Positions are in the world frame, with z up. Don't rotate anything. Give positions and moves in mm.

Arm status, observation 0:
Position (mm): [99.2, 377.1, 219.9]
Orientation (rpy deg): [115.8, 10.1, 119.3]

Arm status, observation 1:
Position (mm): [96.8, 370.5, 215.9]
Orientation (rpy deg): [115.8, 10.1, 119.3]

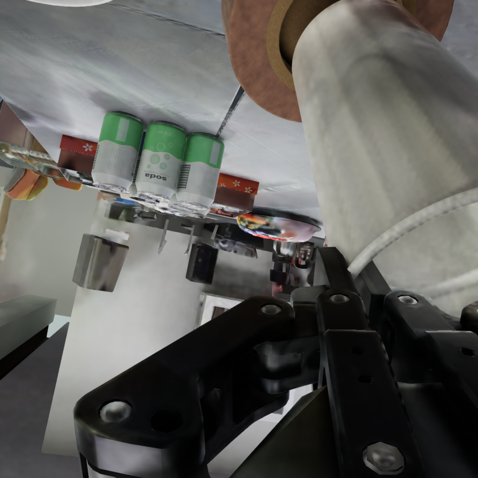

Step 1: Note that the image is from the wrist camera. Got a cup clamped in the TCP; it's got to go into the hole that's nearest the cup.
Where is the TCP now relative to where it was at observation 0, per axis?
[-2.4, -6.6, -4.0]
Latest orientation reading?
[115.8, 10.1, 119.3]
